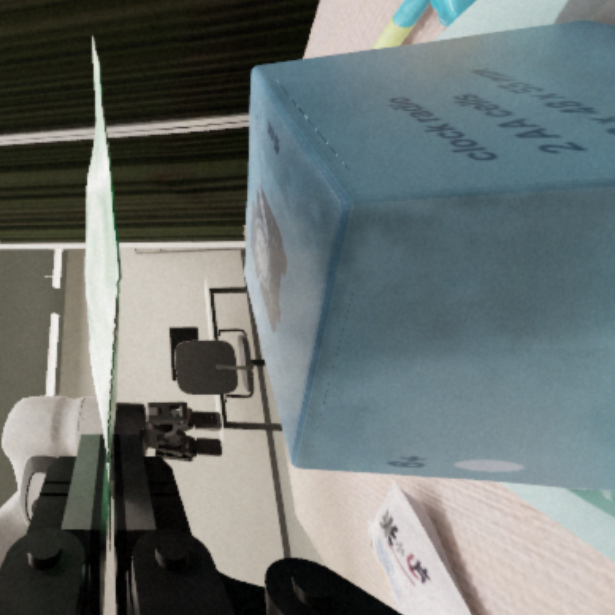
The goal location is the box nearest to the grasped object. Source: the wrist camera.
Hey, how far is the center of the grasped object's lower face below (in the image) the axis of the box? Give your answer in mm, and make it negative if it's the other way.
3.4
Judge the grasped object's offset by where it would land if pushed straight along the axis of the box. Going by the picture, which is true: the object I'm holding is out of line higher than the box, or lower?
lower
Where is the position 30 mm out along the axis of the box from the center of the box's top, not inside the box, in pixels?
[158, 261]
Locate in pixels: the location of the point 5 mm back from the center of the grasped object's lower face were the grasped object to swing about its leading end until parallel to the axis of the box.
[95, 276]
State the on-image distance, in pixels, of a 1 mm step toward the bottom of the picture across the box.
3.7
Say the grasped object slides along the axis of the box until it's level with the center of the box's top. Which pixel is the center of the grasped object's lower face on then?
[276, 269]
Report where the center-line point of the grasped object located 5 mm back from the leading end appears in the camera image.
[94, 276]
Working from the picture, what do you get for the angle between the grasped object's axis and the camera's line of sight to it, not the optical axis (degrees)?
87.6
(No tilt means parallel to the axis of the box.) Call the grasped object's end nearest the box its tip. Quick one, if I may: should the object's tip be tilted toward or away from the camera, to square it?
Toward
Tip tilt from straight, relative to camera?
13.7° away from the camera.
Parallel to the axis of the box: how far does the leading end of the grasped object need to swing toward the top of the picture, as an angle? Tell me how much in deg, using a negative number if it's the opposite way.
0.4
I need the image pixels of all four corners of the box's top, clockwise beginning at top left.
[249, 63], [344, 207], [290, 471], [243, 273]
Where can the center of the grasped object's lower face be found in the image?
[113, 275]
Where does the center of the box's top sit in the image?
[268, 257]
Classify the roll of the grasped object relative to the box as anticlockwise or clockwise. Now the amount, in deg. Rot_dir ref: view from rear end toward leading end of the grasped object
0.8° clockwise
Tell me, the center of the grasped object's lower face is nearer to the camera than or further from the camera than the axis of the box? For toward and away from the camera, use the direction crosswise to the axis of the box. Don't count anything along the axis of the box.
nearer
